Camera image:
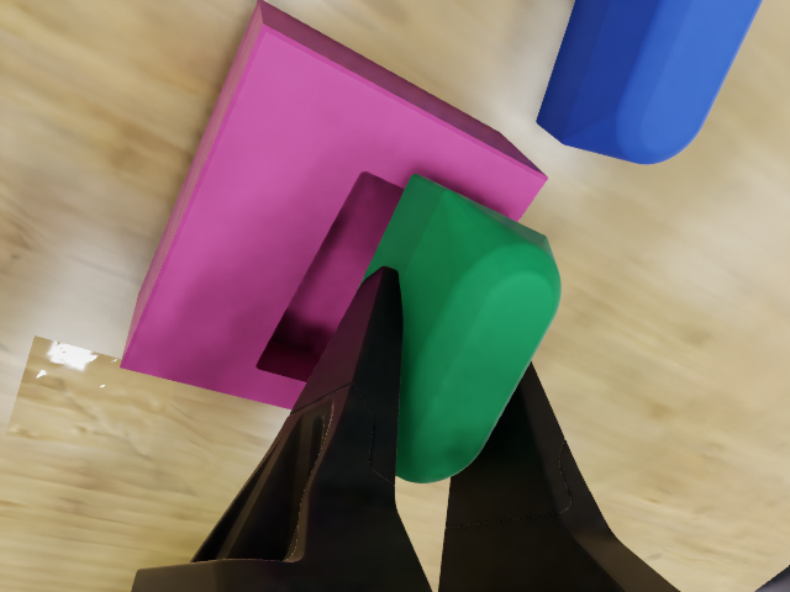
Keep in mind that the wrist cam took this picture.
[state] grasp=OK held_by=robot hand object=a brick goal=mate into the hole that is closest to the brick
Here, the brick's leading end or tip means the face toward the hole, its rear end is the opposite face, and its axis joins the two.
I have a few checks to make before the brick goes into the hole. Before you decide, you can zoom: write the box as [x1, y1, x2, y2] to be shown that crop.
[170, 90, 650, 570]
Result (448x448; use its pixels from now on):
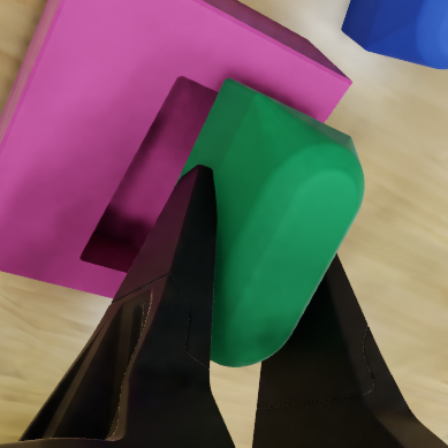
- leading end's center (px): (222,201)
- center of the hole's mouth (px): (176,193)
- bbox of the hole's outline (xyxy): [78, 74, 282, 286]
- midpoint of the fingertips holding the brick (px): (242,191)
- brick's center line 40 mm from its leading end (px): (291,270)
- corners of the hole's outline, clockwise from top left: (179,74), (282,122), (174,286), (78,259)
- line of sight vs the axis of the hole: 35°
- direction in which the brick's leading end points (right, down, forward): [-0.36, -0.37, 0.86]
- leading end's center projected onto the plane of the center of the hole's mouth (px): (215,183)

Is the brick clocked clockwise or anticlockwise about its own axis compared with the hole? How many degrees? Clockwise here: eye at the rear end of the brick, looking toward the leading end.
0°

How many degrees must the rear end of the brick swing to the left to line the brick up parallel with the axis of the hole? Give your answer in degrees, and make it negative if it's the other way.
12

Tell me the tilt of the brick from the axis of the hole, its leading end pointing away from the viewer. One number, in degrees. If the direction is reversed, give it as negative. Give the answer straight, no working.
8

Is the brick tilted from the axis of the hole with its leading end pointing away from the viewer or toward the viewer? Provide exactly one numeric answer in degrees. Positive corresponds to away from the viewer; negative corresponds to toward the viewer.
8
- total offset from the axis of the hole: 11.9 mm
